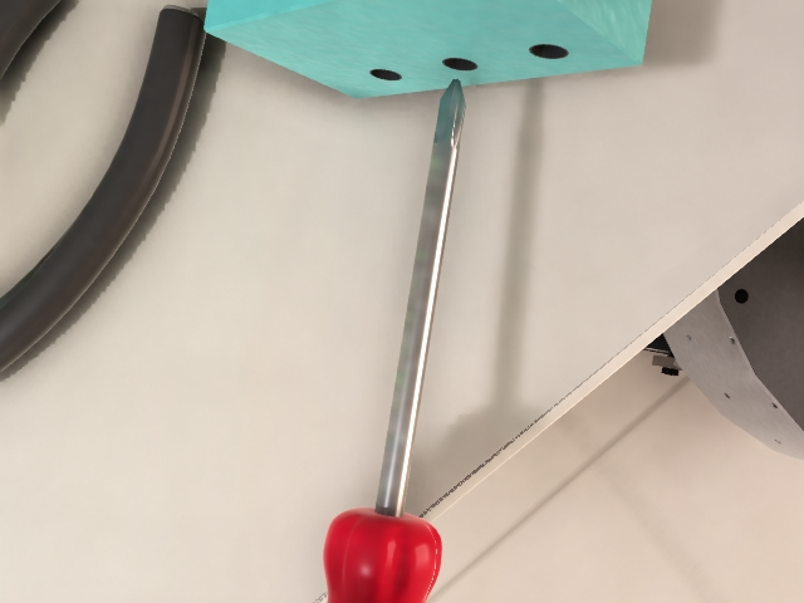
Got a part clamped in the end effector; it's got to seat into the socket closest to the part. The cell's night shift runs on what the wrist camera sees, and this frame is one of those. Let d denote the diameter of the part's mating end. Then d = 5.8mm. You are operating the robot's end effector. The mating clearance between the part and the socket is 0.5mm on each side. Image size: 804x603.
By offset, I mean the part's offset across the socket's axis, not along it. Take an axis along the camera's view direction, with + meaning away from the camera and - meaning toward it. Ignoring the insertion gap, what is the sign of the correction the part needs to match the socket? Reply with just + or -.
-
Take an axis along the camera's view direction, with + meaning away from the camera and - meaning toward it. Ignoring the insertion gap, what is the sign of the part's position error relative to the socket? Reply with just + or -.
+
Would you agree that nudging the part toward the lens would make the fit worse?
No
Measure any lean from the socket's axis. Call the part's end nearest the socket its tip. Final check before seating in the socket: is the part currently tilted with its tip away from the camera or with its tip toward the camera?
It is tilted with its tip 5° away from the camera.
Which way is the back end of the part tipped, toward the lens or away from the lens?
Toward the lens
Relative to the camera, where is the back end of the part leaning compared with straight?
Toward the camera
